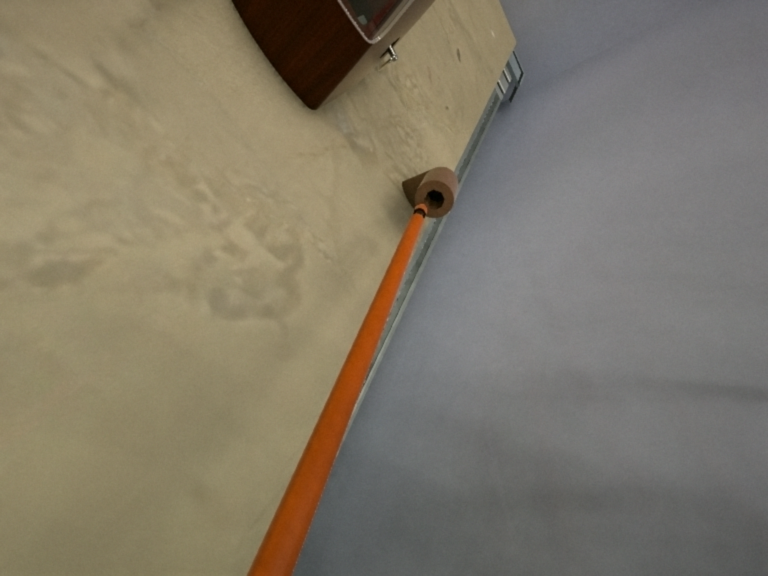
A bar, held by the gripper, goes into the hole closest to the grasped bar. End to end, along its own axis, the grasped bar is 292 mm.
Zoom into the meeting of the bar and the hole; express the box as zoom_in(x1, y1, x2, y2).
zoom_in(380, 140, 480, 240)
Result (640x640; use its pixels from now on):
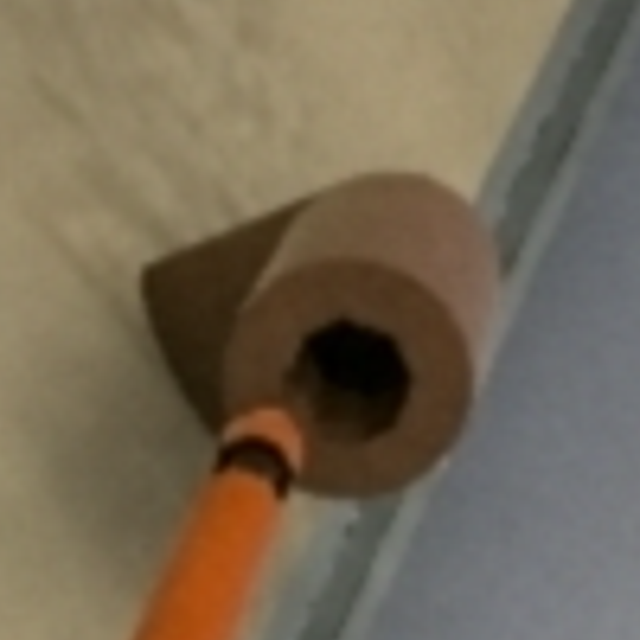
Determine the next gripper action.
Shift the bar 6 mm to the right and 4 mm nearer to the camera. Then guide it straight in.
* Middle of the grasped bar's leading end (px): (273, 424)
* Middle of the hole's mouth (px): (346, 383)
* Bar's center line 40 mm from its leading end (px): (211, 576)
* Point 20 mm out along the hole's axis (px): (320, 445)
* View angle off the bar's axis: 23°
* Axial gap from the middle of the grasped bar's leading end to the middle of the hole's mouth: 11 mm
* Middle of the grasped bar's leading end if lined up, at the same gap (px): (332, 416)
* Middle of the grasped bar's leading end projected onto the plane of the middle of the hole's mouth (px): (289, 392)
